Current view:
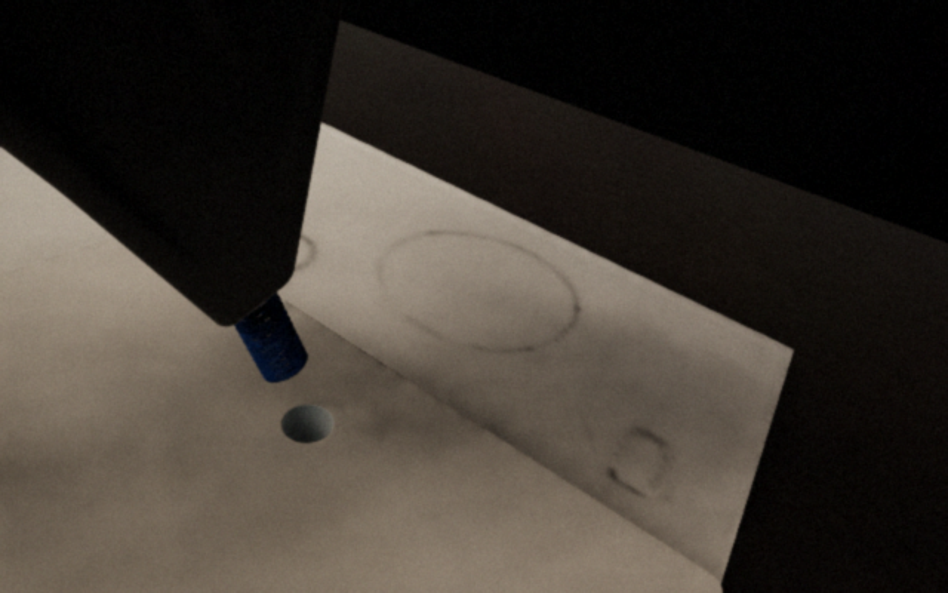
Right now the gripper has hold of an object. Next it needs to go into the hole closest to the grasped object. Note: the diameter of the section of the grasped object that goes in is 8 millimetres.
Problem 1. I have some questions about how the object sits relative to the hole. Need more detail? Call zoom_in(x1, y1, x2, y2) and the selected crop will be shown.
zoom_in(190, 260, 430, 500)
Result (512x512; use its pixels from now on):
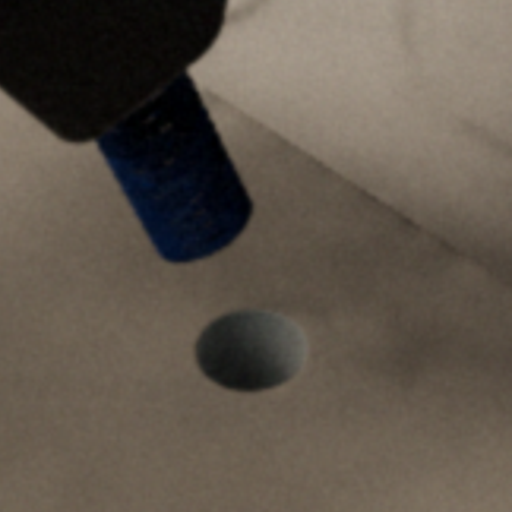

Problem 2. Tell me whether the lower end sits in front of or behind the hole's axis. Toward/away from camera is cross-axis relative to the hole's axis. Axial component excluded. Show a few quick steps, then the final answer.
Lower end at (204, 226), hole at (252, 348)
Gap along the axis ≈ 15.2 mm
Pushed straight in, it lands at (199, 357)
Its miss has a component of 8.7 px toward the viewer
Scale that way ≈ 8.85 px/mm
Offset = 8.7 / 8.85 = 1.0 mm
Answer: in front
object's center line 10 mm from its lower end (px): (153, 128)
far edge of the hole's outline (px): (253, 308)
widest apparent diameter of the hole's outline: 110 px
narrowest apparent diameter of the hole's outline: 80 px
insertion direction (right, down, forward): [-0.20, 0.80, 0.56]
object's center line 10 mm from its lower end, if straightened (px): (208, 127)
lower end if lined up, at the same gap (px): (261, 218)
